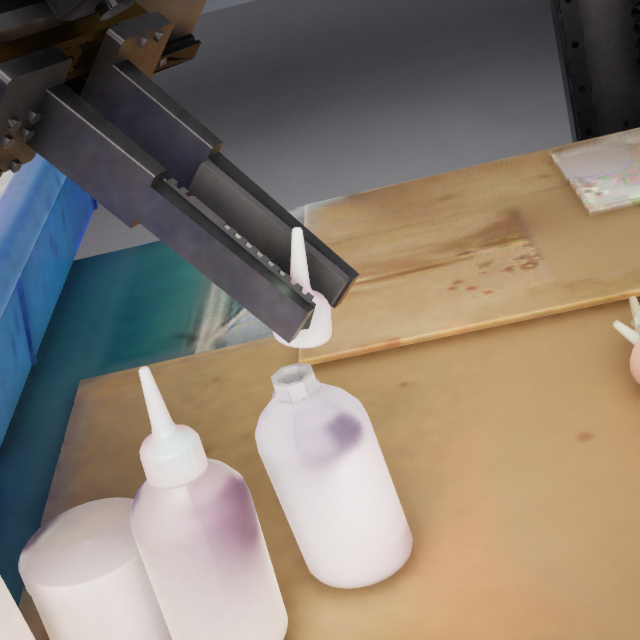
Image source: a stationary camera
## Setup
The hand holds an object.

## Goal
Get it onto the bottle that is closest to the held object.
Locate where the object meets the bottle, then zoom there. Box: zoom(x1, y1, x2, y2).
zoom(210, 190, 440, 420)
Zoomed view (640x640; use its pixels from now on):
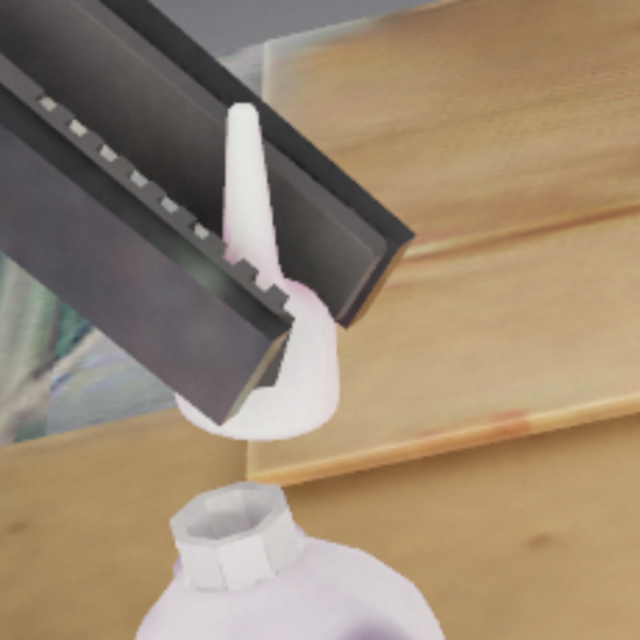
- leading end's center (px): [258, 403]
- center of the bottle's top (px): [228, 513]
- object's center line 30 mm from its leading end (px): [247, 149]
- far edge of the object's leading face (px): [247, 358]
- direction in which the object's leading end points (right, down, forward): [0.03, 0.83, 0.56]
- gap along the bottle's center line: 8.7 mm
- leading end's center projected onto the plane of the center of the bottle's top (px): [278, 476]
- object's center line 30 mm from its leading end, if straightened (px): [184, 139]
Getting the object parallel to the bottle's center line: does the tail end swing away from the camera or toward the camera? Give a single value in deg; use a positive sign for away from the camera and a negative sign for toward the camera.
9
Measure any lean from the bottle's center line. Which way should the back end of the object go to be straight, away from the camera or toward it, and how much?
Away from the camera, 9 degrees.
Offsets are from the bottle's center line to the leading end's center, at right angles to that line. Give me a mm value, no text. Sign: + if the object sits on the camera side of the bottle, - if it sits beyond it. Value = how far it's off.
-4.8
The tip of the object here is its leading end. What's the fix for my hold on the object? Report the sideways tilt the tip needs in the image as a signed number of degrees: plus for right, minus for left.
11°
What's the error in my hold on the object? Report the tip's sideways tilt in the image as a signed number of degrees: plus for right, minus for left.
-11°
